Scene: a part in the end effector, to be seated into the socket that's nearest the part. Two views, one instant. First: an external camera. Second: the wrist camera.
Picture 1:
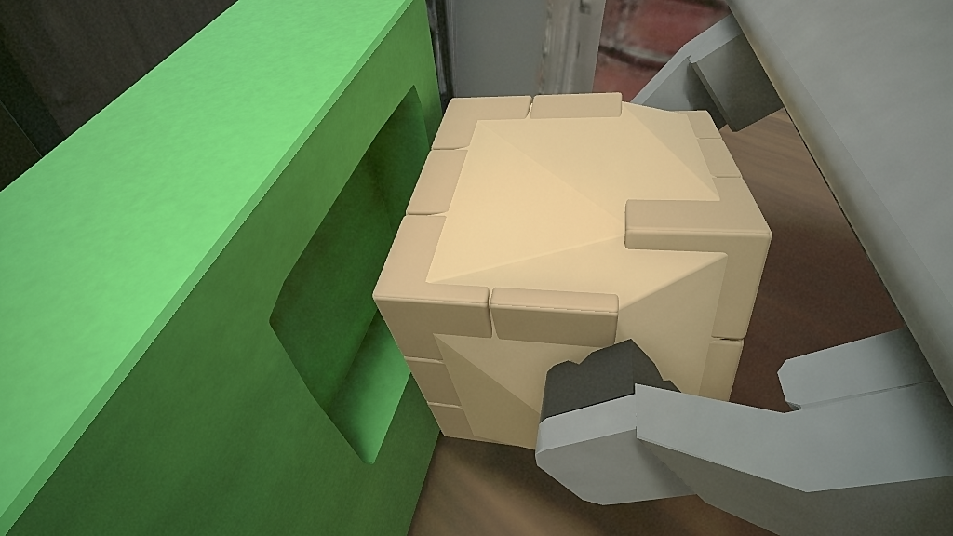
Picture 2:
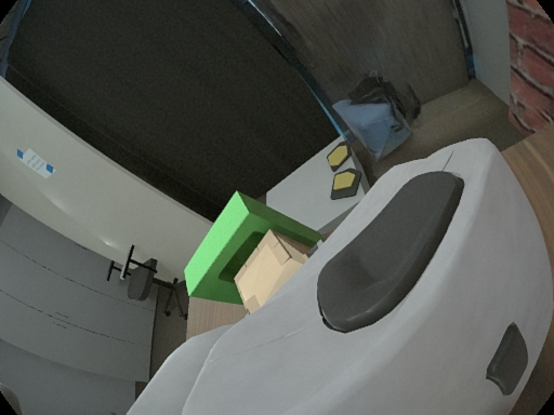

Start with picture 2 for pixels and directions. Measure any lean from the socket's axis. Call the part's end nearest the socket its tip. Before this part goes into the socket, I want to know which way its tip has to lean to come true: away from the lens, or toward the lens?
Toward the lens
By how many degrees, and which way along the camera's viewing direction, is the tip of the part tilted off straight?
6° away from the camera
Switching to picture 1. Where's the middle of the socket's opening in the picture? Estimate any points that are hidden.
[392, 283]
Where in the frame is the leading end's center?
[446, 272]
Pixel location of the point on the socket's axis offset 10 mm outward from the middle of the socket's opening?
[438, 291]
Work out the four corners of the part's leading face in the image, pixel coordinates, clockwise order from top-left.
[450, 96], [484, 260], [443, 436], [369, 296]
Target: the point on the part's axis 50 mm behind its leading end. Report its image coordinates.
[682, 284]
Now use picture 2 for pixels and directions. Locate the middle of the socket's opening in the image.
[259, 264]
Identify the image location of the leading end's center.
[275, 263]
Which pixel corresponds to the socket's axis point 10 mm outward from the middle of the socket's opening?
[263, 271]
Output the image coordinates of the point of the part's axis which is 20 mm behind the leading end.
[284, 278]
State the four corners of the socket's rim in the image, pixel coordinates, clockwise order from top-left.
[253, 229], [301, 248], [264, 289], [215, 279]
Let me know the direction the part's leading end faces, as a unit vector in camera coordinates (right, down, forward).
[-0.38, -0.44, 0.81]
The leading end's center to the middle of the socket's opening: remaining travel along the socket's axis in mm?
7.7 mm
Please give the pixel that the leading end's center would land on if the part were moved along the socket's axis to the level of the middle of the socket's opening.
[271, 257]
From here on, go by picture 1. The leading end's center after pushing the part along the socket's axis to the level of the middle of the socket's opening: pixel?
[414, 267]
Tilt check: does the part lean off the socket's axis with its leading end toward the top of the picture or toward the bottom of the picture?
down
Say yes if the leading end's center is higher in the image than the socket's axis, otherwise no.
yes
